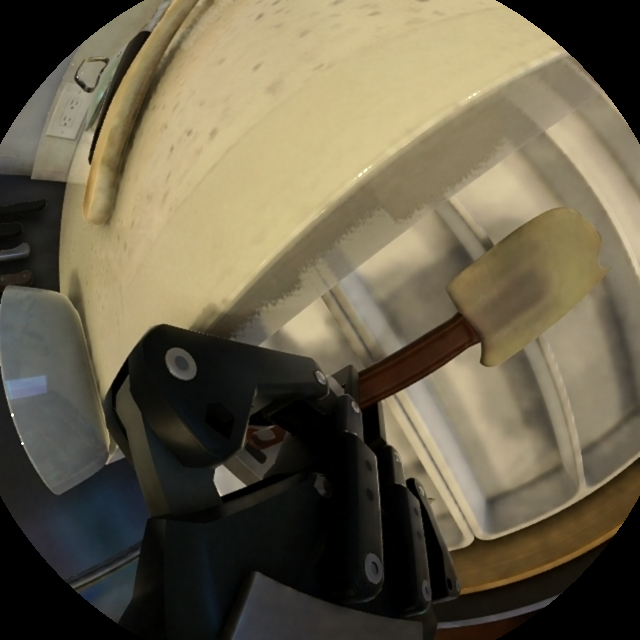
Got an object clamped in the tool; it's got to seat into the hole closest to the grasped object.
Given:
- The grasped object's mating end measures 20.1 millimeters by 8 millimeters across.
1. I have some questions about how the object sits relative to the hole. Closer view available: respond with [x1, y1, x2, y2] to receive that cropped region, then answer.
[190, 390, 290, 490]
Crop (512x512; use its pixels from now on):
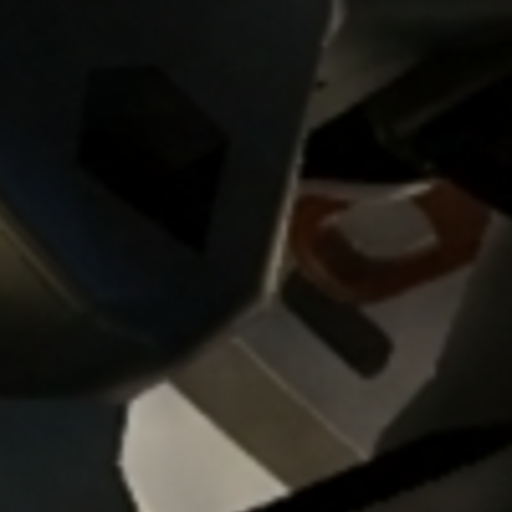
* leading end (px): (311, 257)
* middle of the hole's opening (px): (337, 321)
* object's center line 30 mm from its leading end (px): (437, 206)
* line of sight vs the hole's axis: 36.2 degrees
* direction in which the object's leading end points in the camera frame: [-0.72, 0.54, 0.43]
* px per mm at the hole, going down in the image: 6.4
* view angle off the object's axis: 36.8 degrees
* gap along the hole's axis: 7.9 mm
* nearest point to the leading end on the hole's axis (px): (366, 311)
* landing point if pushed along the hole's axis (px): (284, 268)
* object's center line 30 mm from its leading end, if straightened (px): (435, 206)
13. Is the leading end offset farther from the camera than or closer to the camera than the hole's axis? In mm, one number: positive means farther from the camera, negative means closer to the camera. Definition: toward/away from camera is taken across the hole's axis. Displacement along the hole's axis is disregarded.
-5.5
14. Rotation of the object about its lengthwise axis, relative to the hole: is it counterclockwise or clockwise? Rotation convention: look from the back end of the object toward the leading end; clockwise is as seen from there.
clockwise
